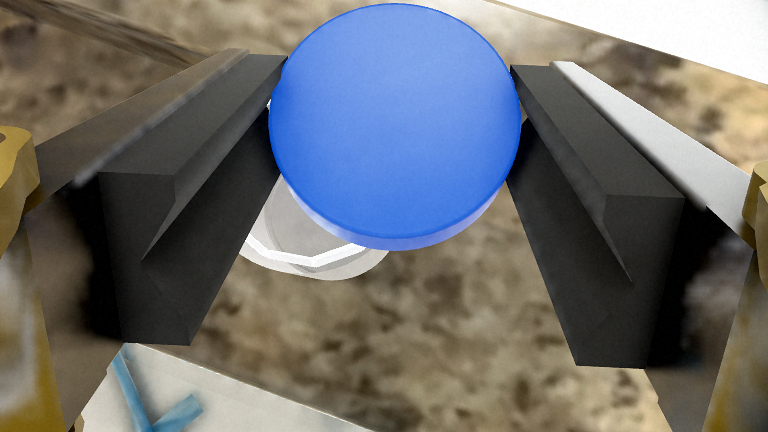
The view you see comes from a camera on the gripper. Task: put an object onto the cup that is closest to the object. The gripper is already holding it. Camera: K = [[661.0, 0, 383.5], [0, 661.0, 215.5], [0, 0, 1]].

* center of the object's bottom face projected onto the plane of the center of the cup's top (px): (394, 145)

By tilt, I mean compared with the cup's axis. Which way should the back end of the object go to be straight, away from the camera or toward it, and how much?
Toward the camera, 4 degrees.

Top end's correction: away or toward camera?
toward
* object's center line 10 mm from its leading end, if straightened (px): (393, 119)
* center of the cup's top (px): (305, 166)
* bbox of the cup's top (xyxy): [211, 75, 401, 262]
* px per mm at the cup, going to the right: 4.9
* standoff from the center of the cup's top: 7 mm
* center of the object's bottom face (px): (394, 135)

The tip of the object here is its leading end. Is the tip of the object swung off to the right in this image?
No.

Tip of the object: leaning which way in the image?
Left
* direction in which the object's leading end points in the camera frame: [0.01, 0.25, 0.97]
